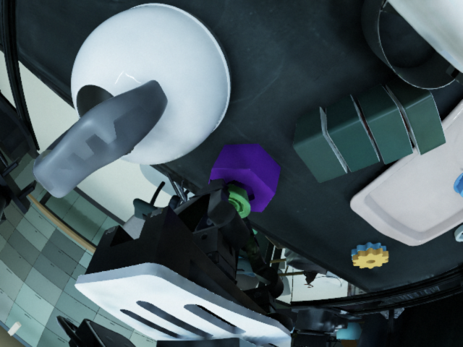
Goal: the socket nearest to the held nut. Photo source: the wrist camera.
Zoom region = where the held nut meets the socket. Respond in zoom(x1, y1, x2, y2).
zoom(200, 130, 300, 230)
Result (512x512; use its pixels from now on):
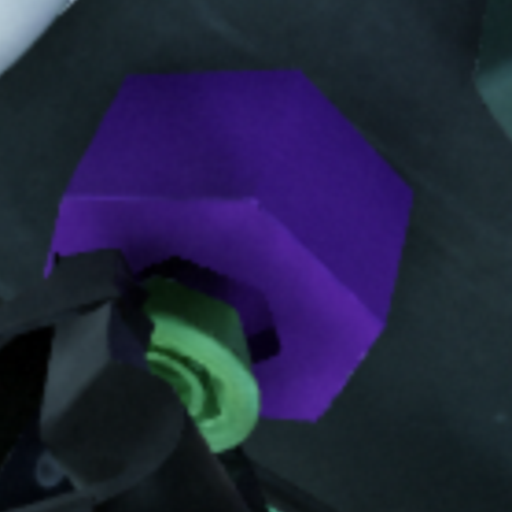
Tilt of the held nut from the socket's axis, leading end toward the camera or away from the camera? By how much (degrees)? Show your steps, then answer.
Leading end at (177, 333)
10 mm back along its center line: (160, 376)
If it were straight, that would be at (159, 380)
The difference has a component of 3.0 px toward the camera
At about 3.32 px/mm, that's 3.0 / 3.32 = 0.9 mm
Its back end leans asin(0.9 / 10) = 5° that way, so its leading end points away from the camera
=> away, 5°
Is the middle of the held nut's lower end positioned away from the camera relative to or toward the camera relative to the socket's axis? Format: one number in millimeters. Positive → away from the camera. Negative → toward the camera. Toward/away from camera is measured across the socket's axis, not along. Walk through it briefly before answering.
Leading end at (177, 333), socket at (198, 319)
Gap along the axis ≈ 2.5 mm
Pushed straight in, it lands at (182, 322)
Its miss has a component of 9.2 px away from the camera
Scale that way ≈ 3.49 px/mm
Offset = 9.2 / 3.49 = 2.6 mm
=> +2.6
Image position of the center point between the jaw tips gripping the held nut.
(140, 352)
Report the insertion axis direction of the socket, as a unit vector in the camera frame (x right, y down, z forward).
[0.30, -0.70, 0.65]
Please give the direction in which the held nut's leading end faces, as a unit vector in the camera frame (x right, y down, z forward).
[0.30, -0.63, 0.71]
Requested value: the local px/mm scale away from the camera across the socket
3.5
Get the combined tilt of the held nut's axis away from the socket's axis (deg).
5°
